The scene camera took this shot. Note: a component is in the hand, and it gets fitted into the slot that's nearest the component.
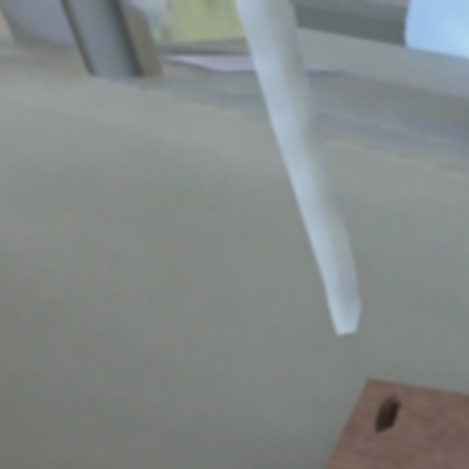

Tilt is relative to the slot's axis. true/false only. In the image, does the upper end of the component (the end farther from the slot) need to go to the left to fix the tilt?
false
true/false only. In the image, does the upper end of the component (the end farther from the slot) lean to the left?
true
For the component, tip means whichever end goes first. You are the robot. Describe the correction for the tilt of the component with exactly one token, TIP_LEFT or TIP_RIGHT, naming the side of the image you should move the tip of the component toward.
TIP_LEFT
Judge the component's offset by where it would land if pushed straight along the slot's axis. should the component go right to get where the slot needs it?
yes
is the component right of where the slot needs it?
no
